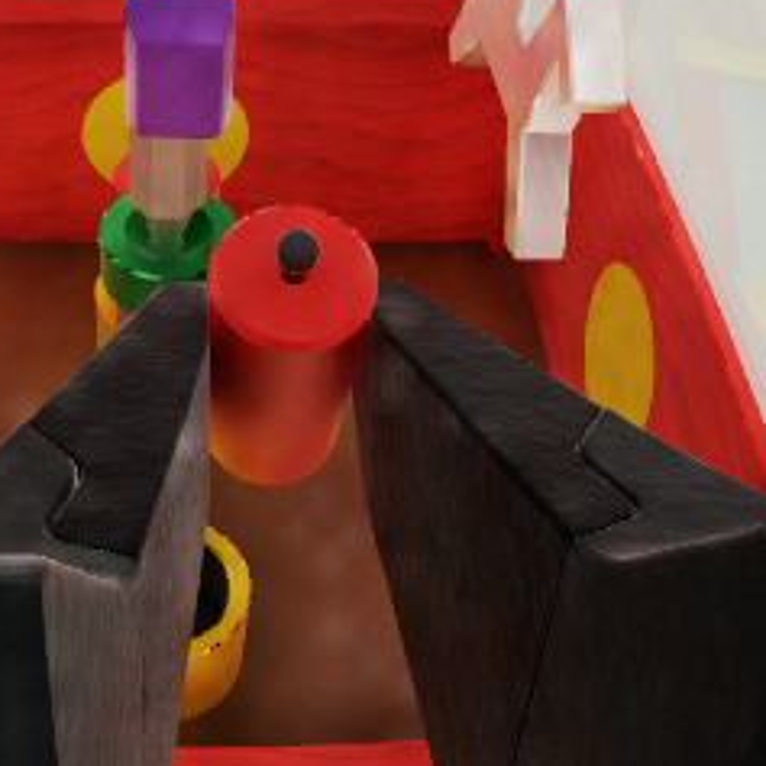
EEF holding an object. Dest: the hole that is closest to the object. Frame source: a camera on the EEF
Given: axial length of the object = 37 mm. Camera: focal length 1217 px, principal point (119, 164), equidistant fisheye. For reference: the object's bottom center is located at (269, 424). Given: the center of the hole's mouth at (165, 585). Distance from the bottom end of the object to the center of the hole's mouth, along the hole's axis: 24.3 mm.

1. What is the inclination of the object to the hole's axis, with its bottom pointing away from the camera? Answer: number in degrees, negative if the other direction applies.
+14
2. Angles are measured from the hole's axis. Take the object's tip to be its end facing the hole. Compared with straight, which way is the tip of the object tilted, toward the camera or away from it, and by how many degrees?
Away from the camera, 14°
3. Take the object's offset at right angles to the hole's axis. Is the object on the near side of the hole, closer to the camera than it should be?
No
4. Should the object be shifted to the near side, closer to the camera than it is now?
Yes
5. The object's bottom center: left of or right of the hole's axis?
right
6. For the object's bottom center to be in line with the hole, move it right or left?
left
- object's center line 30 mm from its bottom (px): (292, 284)
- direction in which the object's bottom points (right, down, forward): [0.04, 0.57, 0.82]
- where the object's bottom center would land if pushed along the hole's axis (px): (254, 545)
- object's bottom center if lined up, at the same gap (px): (167, 468)
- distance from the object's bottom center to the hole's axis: 12 mm
